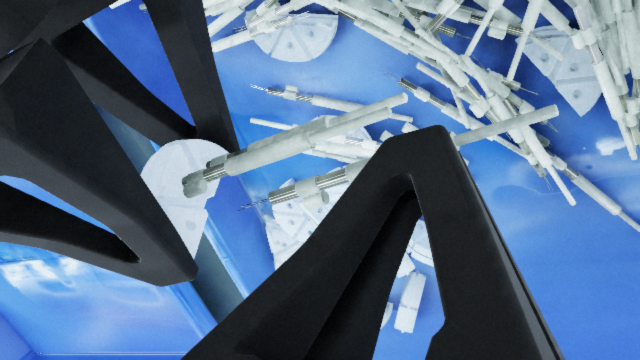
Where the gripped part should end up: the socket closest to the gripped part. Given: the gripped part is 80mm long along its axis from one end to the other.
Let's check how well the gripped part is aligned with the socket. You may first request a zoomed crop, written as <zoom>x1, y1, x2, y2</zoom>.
<zoom>110, 90, 320, 300</zoom>
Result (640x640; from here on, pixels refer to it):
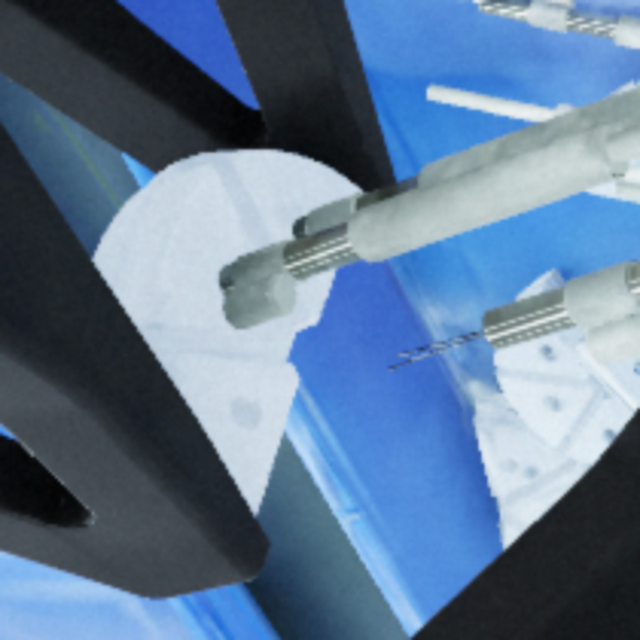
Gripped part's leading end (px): (392, 362)
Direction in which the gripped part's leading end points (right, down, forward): [-0.84, 0.26, 0.47]
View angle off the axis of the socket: 46°
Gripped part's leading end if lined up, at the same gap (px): (381, 370)
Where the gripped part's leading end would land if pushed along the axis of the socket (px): (255, 403)
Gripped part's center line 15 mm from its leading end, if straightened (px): (531, 321)
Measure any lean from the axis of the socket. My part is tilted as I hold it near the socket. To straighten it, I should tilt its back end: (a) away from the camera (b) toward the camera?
b
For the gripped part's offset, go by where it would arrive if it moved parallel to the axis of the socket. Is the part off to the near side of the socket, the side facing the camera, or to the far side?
far
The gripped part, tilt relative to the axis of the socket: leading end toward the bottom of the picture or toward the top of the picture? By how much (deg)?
Down, 1°
